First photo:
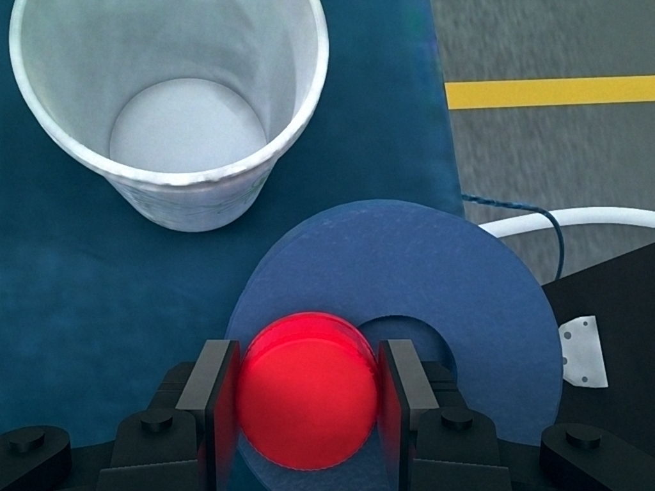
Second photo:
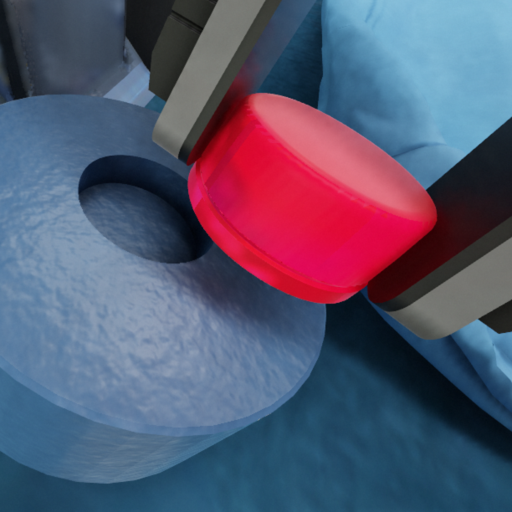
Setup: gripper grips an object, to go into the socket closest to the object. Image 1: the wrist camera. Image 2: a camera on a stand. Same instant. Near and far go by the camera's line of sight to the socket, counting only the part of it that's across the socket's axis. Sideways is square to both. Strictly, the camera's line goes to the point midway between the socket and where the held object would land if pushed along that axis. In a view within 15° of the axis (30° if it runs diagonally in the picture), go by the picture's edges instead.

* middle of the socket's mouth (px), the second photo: [149, 202]
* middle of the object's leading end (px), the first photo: [309, 378]
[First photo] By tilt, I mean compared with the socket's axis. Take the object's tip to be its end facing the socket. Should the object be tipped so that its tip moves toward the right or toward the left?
Its tip should move toward the left.
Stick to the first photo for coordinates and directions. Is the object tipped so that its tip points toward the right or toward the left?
Its tip points toward the right.
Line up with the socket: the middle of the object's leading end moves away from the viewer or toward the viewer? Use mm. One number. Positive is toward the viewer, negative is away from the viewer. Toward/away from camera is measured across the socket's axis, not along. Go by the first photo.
-9.8
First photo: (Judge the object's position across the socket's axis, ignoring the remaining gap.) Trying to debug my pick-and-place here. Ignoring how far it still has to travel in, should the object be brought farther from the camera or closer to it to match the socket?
Farther
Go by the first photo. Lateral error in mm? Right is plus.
-19.7 mm
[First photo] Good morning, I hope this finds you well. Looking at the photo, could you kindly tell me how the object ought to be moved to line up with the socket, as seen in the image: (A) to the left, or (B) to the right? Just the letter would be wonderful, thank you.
B
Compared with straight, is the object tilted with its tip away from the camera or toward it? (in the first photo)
It's tilted with its tip toward the camera.
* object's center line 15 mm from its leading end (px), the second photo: [333, 151]
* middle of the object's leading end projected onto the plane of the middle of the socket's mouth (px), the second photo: [219, 278]
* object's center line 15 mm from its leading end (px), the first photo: [309, 403]
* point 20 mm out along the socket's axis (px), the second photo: [188, 130]
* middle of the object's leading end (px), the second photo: [270, 220]
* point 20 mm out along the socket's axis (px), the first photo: [404, 403]
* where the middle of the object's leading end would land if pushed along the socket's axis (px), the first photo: [309, 357]
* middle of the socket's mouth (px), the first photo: [393, 377]
